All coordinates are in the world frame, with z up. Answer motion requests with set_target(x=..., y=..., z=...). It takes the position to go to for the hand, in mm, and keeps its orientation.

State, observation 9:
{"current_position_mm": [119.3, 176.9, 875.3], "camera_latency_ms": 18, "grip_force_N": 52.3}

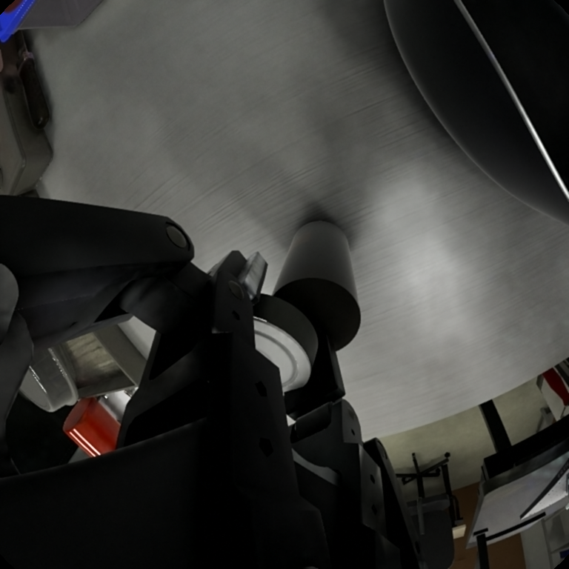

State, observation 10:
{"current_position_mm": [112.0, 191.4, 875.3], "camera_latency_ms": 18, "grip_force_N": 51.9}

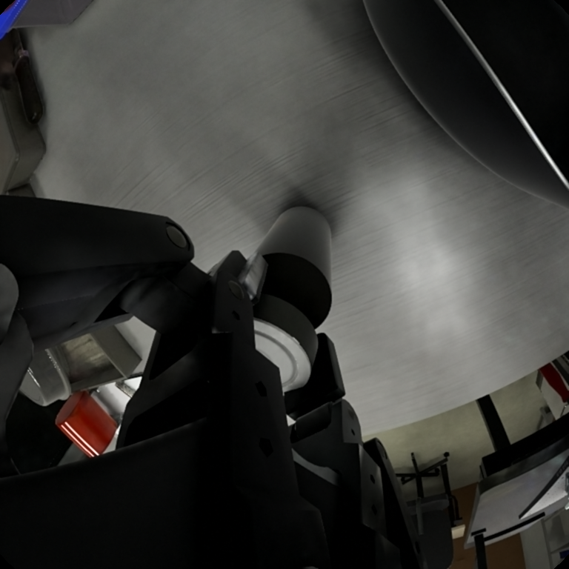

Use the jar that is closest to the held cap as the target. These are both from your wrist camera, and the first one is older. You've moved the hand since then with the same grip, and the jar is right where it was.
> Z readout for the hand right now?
875.3
